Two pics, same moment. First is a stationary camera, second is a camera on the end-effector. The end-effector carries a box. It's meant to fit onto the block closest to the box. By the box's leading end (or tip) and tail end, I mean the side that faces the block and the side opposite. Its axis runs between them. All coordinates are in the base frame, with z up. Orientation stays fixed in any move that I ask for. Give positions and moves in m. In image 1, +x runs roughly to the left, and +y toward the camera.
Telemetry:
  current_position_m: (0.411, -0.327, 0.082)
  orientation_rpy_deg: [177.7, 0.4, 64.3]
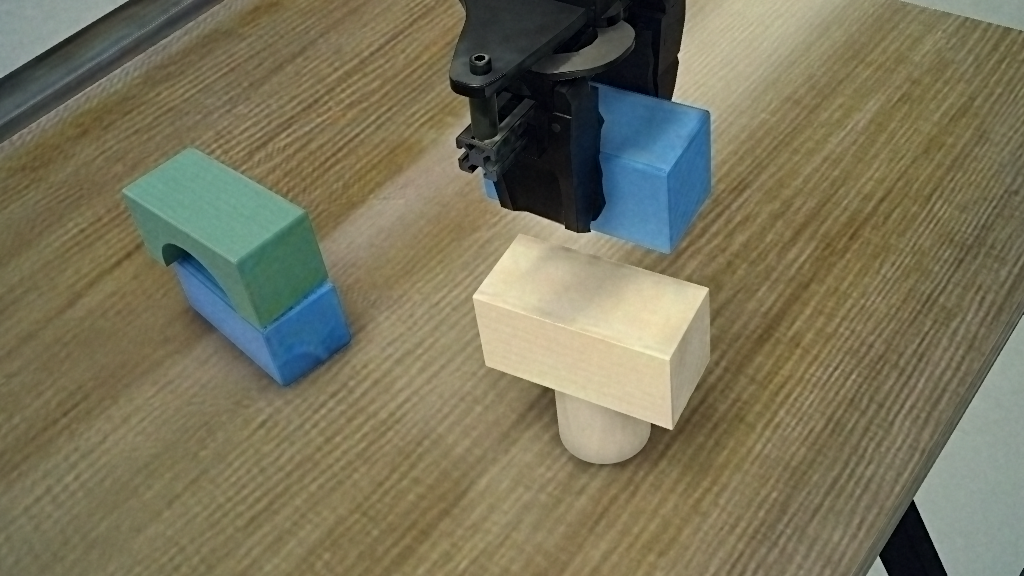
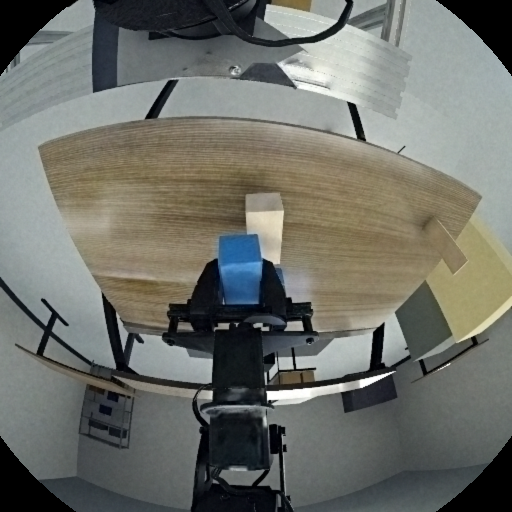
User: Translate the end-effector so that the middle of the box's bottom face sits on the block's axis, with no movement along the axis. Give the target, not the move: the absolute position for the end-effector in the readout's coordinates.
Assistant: (0.413, -0.304, 0.082)
